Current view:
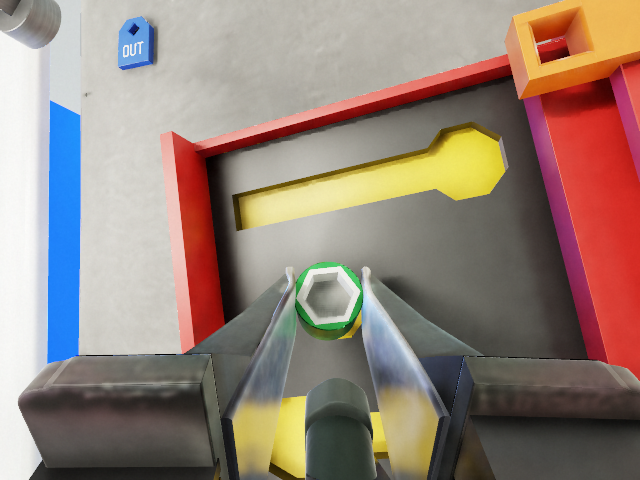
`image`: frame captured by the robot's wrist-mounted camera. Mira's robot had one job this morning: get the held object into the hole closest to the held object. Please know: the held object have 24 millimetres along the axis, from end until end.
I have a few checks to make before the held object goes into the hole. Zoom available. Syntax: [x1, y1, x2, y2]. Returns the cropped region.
[280, 260, 390, 370]
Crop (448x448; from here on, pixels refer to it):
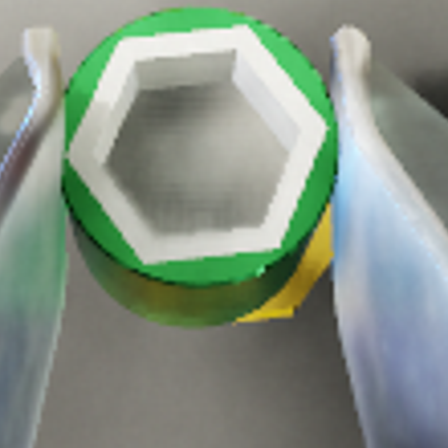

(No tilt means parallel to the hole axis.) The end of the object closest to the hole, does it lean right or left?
It leans left.

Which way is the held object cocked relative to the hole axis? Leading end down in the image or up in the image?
down

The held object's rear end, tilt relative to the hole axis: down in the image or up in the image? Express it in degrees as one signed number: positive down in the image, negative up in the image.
-16

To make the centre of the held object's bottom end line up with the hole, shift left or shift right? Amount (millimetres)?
right, 0.6 mm
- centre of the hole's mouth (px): x=219, y=193
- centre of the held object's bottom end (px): x=192, y=204
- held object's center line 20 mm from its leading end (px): x=196, y=153
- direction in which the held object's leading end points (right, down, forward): [0.00, 0.37, 0.93]

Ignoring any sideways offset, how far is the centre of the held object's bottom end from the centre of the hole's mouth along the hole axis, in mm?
Unclear from nearly end-on: roughly 4 to 20 mm. A look from the side would help.
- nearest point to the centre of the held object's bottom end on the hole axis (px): x=198, y=199
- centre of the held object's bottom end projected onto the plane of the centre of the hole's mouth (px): x=213, y=198
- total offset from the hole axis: 0.8 mm
